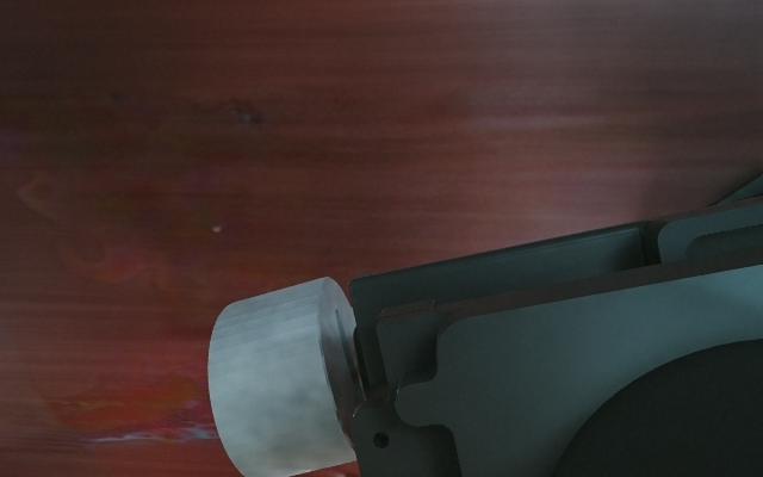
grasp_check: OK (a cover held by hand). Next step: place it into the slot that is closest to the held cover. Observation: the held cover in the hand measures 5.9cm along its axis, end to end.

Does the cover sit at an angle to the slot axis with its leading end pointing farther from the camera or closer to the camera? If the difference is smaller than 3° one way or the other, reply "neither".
closer
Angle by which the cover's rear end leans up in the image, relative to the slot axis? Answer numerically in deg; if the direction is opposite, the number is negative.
-1
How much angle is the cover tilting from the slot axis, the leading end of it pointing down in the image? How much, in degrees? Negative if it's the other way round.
-1
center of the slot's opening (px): (350, 361)
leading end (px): (361, 377)
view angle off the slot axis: 77°
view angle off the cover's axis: 86°
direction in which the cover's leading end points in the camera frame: [-0.98, 0.22, -0.04]
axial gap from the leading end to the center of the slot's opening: 3 mm
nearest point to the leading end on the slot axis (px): (357, 359)
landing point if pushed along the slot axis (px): (353, 378)
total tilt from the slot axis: 9°
